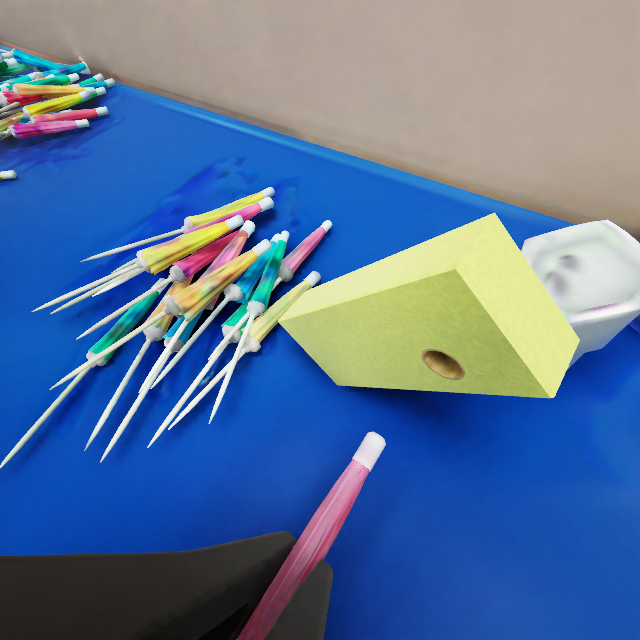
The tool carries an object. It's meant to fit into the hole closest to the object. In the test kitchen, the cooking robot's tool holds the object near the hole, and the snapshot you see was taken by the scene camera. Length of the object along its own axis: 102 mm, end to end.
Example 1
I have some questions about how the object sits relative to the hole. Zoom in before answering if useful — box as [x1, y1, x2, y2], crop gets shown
[270, 290, 500, 520]
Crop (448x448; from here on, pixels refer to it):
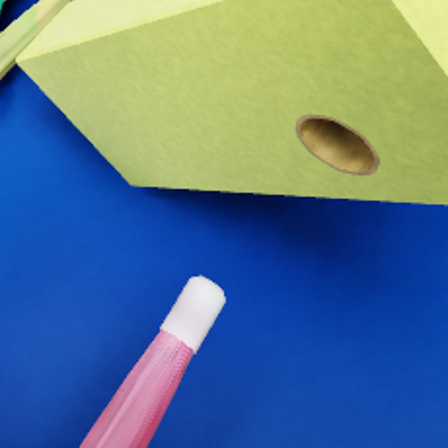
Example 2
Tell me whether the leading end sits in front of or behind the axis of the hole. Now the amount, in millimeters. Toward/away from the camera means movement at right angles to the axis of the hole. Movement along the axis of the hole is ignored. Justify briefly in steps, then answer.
Leading end at [212, 282], hole at [336, 145]
Gap along the axis ≈ 24.2 mm
Pushed straight in, it lands at [304, 142]
Its miss has a component of 14.3 px away from the viewer
Scale that way ≈ 3.62 px/mm
Offset = 14.3 / 3.62 = 4.0 mm
Answer: behind, 4.0 mm
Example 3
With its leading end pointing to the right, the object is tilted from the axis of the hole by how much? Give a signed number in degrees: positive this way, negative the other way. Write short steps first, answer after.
Leading end at [212, 282]
20 mm back along its center line: [124, 429]
If it were straight, that would be at [118, 423]
The difference has a component of 8.0 px to the right
At about 9.06 px/mm, that's 8.0 / 9.06 = 0.9 mm
Its rear end leans asin(0.9 / 20) = 3° that way, so its leading end points to the left
Answer: -3
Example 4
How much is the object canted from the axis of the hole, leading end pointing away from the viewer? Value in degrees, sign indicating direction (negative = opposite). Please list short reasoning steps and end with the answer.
If it were straight, the object would be seen about 73° from end-on
It's seen about 79° from end-on
Its rear end leans 79 - 73 = 6° away from the viewer, so its leading end points toward the viewer
Answer: -6
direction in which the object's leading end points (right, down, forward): [0.56, -0.75, 0.34]
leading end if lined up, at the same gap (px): [242, 292]
